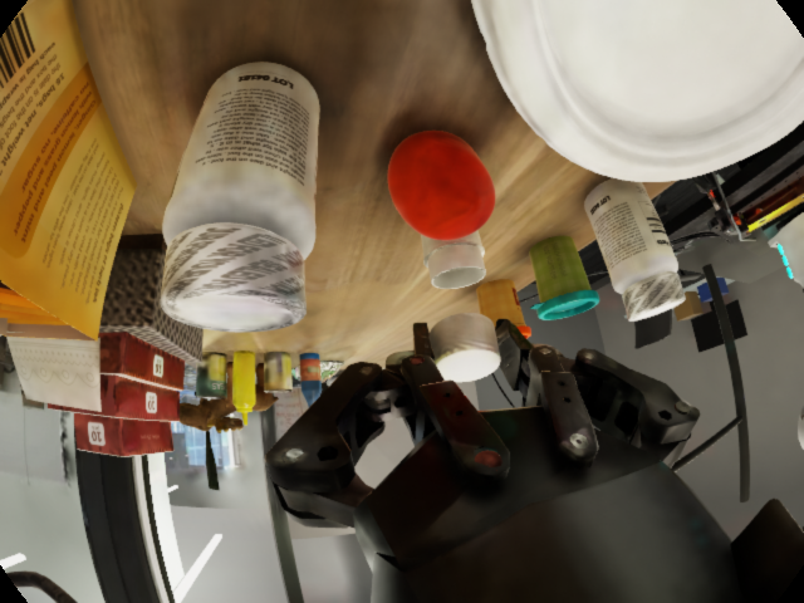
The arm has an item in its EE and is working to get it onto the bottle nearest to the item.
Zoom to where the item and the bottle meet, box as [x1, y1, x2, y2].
[360, 240, 510, 390]
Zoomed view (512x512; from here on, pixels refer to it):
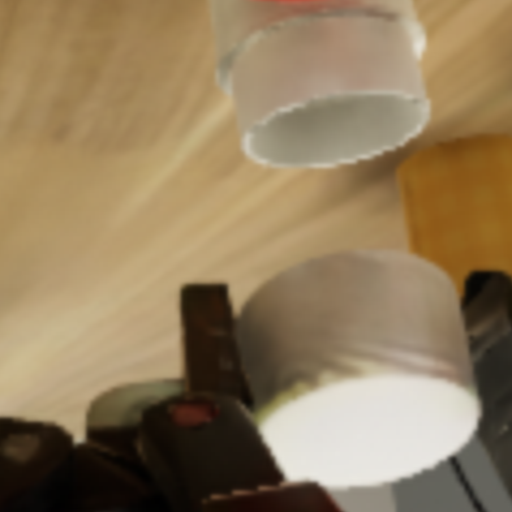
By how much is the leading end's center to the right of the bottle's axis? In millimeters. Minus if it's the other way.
-3.2
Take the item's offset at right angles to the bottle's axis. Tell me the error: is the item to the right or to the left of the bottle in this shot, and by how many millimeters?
To the left, 3.2 millimeters
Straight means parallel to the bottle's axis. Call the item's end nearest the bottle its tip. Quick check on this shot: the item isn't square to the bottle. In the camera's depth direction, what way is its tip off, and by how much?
Away from the camera, 21°
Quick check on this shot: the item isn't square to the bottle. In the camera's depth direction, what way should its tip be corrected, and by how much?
Toward the camera, 21°
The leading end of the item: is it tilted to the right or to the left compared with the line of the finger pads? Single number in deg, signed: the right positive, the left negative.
-1
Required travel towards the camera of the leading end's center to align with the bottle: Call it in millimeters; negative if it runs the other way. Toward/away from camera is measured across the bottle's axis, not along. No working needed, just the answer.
0.1
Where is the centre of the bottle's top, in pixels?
(336, 133)
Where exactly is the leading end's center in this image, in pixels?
(347, 318)
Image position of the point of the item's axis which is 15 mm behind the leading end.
(362, 407)
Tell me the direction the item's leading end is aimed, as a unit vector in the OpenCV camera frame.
[-0.03, -0.76, 0.64]
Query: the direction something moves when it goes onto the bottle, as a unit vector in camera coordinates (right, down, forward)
[-0.11, -0.94, 0.33]
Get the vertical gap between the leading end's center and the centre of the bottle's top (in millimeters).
28.8 mm
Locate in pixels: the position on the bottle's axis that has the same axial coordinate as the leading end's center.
(369, 315)
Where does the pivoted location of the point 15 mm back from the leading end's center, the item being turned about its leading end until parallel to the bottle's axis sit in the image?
(363, 419)
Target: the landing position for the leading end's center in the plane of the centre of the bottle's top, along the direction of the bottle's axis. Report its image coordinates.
(316, 137)
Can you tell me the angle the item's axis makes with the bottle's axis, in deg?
21 degrees
